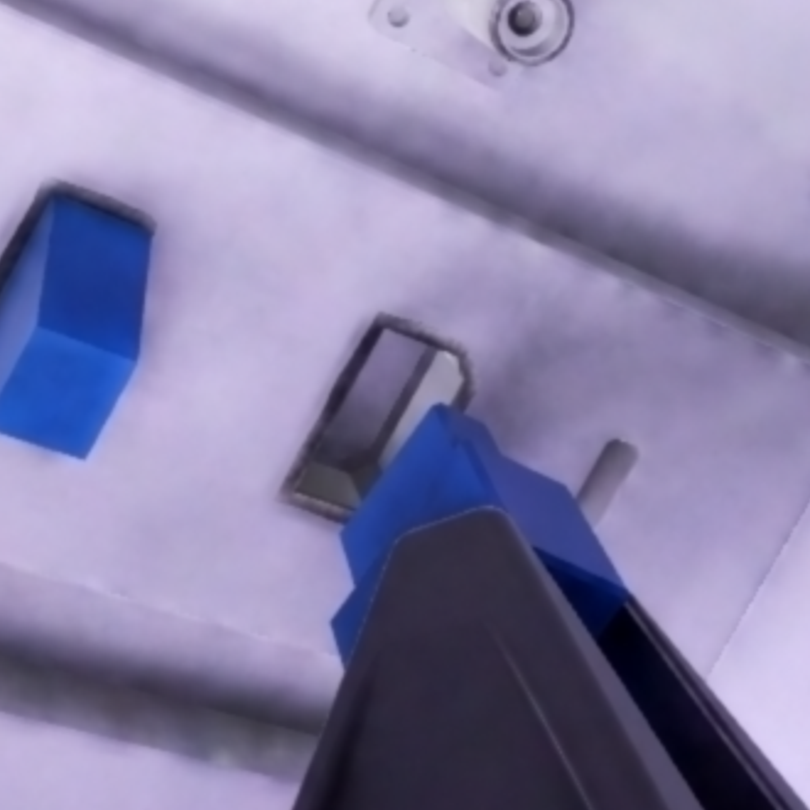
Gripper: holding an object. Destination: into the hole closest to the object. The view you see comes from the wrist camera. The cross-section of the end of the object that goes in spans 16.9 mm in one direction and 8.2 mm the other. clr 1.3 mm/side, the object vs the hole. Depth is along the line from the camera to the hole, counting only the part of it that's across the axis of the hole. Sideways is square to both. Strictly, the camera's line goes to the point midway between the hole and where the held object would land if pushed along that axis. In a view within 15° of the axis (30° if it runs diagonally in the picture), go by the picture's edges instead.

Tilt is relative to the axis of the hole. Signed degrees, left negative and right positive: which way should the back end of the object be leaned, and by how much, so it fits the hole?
+4°
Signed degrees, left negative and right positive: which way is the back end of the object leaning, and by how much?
-4°
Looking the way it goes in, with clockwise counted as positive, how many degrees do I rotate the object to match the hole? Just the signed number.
-5
